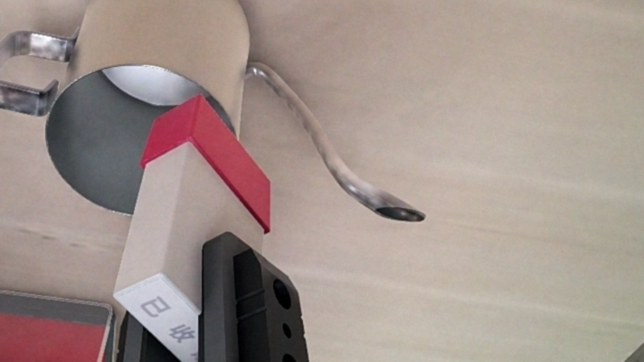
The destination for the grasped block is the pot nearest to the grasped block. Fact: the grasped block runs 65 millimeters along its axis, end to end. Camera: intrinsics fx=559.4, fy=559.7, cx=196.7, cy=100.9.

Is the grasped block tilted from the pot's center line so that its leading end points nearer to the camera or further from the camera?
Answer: further
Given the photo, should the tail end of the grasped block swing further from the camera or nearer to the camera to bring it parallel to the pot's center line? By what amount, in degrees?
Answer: further, 2°
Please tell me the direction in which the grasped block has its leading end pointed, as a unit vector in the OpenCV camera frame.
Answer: [0.11, -0.51, 0.86]
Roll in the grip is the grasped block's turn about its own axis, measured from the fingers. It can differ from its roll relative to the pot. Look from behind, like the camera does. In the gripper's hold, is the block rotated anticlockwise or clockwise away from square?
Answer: It's rotated clockwise by 3 degrees.
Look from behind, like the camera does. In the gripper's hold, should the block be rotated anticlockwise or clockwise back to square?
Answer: It should be rotated anticlockwise by 3 degrees.
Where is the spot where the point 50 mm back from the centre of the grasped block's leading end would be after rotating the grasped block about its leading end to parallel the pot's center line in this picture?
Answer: [205, 285]
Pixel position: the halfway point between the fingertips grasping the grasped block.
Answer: [205, 296]
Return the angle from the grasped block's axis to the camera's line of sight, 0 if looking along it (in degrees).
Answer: 36°
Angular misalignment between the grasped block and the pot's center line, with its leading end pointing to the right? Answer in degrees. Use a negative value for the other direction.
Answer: 3
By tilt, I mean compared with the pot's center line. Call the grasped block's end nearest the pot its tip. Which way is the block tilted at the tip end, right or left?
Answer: Right
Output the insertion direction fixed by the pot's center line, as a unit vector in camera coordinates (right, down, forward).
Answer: [0.06, -0.55, 0.83]
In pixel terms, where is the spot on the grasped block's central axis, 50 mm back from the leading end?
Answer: [194, 277]
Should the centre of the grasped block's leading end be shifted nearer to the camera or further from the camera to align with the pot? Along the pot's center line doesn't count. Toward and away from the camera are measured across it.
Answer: further
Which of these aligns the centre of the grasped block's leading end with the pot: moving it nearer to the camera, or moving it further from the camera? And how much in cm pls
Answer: further, 0.94 cm
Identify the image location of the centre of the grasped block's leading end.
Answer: [213, 151]
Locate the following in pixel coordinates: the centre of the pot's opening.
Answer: [141, 148]
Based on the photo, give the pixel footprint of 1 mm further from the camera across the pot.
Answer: 2.4
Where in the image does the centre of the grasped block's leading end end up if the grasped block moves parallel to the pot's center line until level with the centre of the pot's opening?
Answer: [214, 135]
